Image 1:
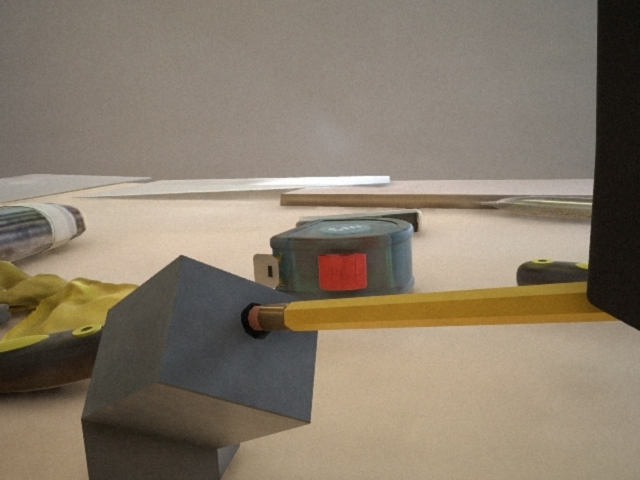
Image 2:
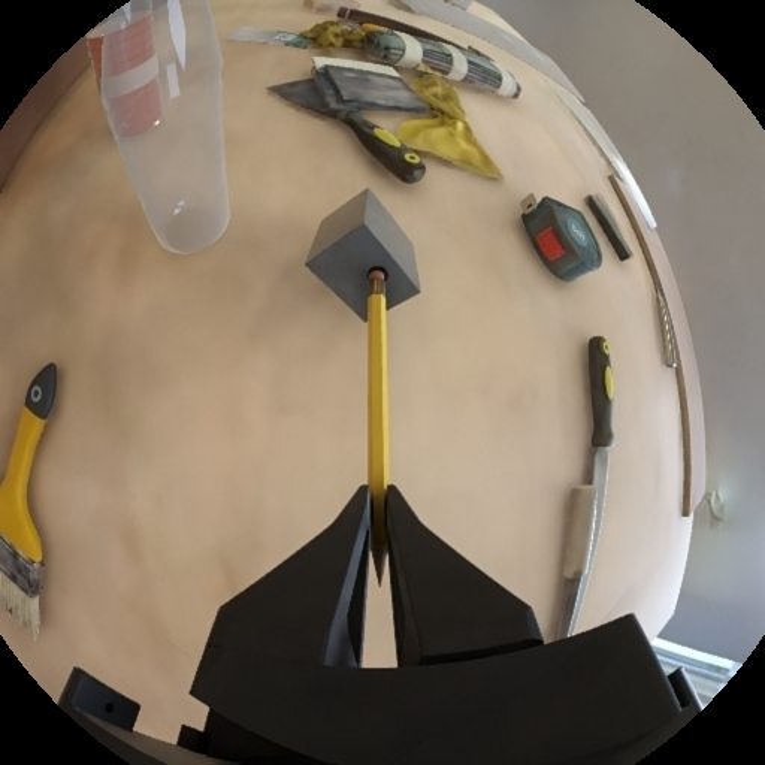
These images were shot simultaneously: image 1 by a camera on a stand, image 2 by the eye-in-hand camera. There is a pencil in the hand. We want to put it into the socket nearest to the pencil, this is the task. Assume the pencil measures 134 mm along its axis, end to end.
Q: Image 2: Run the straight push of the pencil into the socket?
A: Not yet. Tilt the pencil's rear end 17.3 degrees towards the camera, pivoting on its leading end. Then slide it straight in.
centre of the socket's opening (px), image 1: [257, 321]
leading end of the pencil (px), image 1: [256, 318]
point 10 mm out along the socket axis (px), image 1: [276, 311]
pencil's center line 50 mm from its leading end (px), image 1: [404, 311]
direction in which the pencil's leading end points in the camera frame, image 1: [-0.75, 0.11, 0.65]
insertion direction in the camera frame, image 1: [-0.60, 0.35, 0.72]
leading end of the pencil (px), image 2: [376, 274]
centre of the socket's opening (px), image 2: [377, 275]
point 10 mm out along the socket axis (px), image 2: [377, 286]
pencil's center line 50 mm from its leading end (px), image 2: [377, 371]
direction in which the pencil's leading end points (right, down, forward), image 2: [-0.01, -0.94, 0.34]
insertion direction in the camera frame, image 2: [0.00, -0.79, 0.61]
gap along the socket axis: 1 mm
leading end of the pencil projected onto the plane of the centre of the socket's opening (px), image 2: [376, 273]
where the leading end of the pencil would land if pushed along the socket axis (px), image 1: [254, 319]
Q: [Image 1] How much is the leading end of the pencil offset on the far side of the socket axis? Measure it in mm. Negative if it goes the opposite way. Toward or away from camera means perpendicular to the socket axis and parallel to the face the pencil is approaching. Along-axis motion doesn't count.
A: -1
